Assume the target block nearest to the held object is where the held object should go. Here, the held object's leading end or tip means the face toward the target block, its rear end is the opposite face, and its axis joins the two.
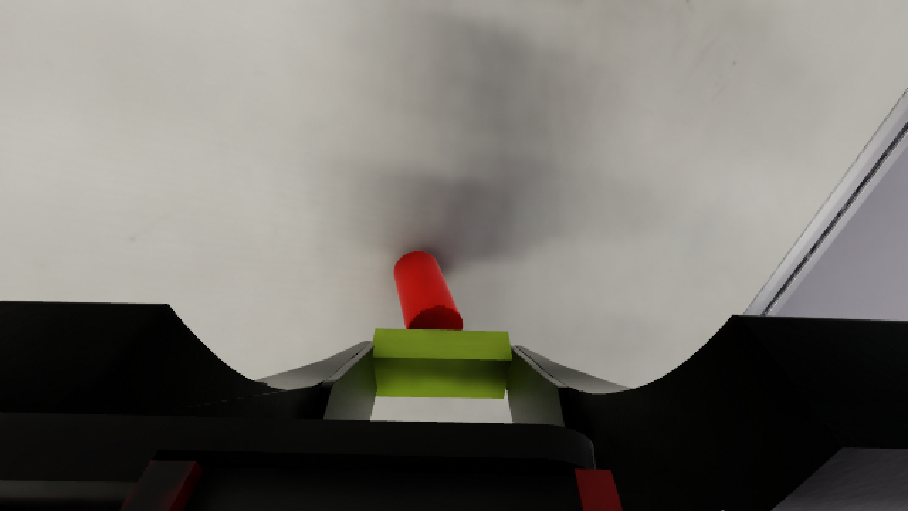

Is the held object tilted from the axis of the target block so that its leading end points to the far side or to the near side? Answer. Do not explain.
Near side
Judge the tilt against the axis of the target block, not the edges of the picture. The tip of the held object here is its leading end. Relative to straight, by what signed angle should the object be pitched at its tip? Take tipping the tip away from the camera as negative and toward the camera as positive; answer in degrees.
-8°
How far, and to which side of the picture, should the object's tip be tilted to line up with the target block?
16° to the left
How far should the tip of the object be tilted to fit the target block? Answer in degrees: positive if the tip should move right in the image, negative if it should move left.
-16°
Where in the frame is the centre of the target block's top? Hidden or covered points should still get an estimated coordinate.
(435, 329)
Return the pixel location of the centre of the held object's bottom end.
(441, 350)
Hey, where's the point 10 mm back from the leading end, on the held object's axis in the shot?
(440, 372)
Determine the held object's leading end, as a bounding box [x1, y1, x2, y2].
[374, 327, 508, 370]
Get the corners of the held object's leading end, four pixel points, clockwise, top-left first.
(374, 327), (508, 330), (500, 370), (380, 368)
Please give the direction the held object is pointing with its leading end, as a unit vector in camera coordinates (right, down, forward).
[-0.01, -0.63, 0.78]
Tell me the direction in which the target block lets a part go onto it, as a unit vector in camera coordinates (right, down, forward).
[-0.25, -0.46, 0.85]
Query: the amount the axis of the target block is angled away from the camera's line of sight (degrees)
41
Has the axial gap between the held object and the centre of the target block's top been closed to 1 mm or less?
No
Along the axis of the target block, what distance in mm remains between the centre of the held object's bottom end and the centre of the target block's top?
13 mm
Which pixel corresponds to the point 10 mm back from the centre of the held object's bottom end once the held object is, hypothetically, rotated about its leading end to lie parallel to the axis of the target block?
(447, 368)
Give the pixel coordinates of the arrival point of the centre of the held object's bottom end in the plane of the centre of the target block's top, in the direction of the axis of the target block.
(434, 329)
